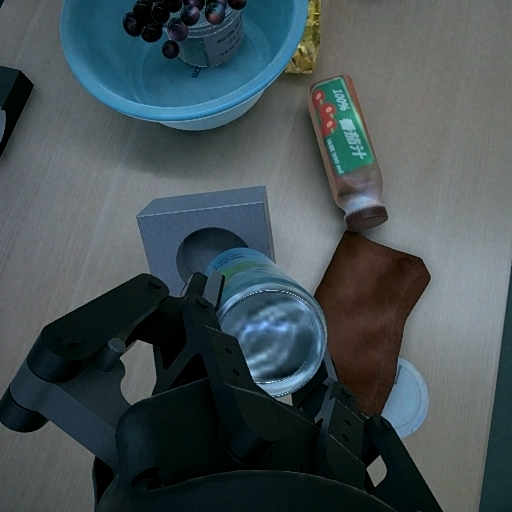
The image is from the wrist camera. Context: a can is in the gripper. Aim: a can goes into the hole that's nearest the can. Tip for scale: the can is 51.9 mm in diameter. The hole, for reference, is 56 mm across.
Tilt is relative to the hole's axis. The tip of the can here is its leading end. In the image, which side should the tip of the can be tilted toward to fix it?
Right
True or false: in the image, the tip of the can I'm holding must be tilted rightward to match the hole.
True
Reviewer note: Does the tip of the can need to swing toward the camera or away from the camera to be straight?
The tip needs to swing 18° toward the camera.
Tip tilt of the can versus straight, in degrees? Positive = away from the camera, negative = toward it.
+18°
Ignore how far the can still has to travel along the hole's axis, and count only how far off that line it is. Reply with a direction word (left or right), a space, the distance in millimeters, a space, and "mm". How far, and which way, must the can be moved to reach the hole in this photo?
left 21 mm
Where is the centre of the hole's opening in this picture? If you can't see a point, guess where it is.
[214, 264]
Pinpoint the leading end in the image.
[240, 284]
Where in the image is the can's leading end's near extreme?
[249, 248]
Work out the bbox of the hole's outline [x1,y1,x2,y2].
[176, 227, 253, 298]
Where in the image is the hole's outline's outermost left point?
[176, 253]
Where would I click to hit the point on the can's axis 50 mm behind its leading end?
[249, 302]
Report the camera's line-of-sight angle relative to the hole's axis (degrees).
26°
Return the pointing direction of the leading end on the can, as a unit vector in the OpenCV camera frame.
[-0.13, -0.13, 0.98]
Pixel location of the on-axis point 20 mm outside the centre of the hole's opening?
[210, 276]
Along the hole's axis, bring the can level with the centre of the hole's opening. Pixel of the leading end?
[243, 273]
